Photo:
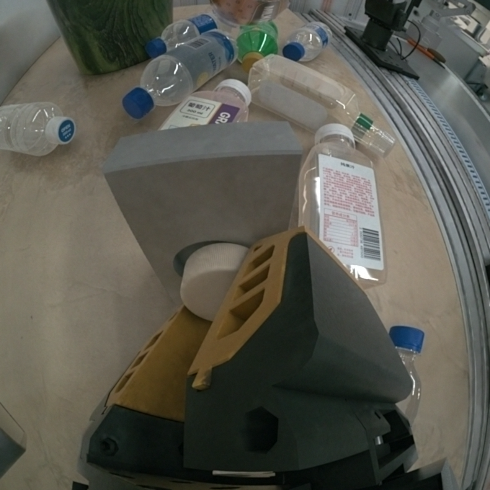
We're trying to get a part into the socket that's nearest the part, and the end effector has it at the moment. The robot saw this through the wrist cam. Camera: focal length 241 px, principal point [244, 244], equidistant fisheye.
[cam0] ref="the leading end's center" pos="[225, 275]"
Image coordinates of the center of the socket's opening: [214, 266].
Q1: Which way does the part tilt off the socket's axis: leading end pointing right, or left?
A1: right

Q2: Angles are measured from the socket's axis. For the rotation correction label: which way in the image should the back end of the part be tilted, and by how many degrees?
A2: Right, 5°

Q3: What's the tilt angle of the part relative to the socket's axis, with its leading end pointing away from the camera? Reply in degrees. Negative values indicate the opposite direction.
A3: 13

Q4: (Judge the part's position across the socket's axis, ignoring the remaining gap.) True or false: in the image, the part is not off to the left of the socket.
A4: True

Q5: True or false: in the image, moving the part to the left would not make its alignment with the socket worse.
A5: True

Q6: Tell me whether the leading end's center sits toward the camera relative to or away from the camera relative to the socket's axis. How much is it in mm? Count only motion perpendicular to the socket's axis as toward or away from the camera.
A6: 0 mm
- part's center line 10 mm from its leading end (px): [224, 293]
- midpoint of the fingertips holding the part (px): [231, 281]
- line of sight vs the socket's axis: 58°
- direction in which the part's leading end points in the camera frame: [-0.01, -0.63, 0.77]
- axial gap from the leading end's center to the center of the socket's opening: 4 mm
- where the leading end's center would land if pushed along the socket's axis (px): [225, 266]
